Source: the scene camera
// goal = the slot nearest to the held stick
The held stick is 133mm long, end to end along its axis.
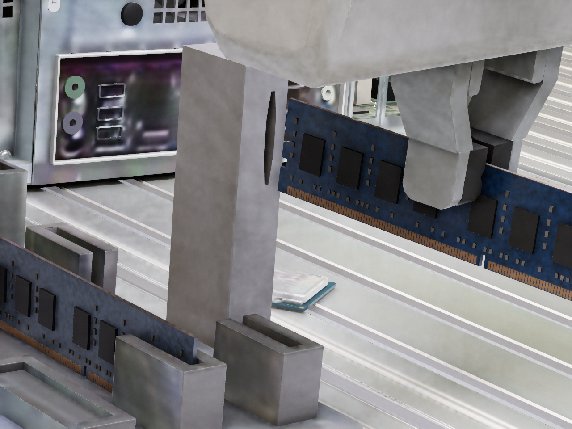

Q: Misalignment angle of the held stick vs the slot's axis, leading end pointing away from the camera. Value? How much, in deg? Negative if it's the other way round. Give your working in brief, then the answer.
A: If it were straight, the held stick would be seen about 41° from end-on
It's seen about 53° from end-on
Its tail end leans 53 - 41 = 12° away from the camera, so its leading end points toward the camera
=> -12

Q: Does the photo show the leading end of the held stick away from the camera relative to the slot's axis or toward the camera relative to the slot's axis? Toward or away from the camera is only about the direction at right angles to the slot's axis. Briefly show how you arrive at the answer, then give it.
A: Leading end at (284, 144), slot at (269, 138)
Gap along the axis ≈ 12.1 mm
Pushed straight in, it lands at (260, 135)
Its miss has a component of 9.4 px toward the camera
Scale that way ≈ 2.4 px/mm
Offset = 9.4 / 2.4 = 3.9 mm
=> Toward

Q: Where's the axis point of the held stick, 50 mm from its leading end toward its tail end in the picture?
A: (411, 189)

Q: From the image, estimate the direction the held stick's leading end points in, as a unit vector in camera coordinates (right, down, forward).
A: [-0.75, -0.29, 0.59]
